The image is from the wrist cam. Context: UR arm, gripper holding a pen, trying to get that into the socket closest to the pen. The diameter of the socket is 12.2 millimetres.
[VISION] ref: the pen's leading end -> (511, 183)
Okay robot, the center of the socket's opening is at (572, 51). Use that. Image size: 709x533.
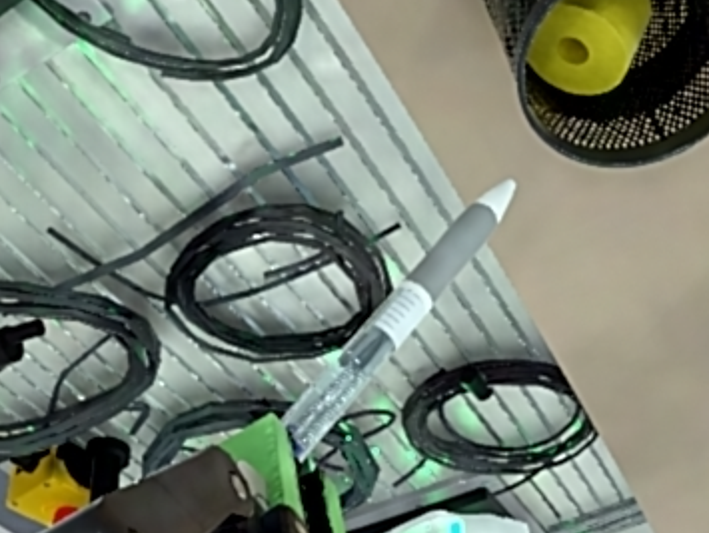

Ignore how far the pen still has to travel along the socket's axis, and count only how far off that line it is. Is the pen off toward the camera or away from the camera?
toward the camera
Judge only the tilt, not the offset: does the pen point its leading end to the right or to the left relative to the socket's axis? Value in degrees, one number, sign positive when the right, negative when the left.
+9
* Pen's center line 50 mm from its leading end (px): (417, 293)
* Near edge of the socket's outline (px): (578, 39)
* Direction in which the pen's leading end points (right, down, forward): [0.59, -0.66, 0.47]
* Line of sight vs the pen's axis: 51°
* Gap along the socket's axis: 68 mm
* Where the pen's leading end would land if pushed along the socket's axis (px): (583, 49)
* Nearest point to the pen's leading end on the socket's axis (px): (499, 183)
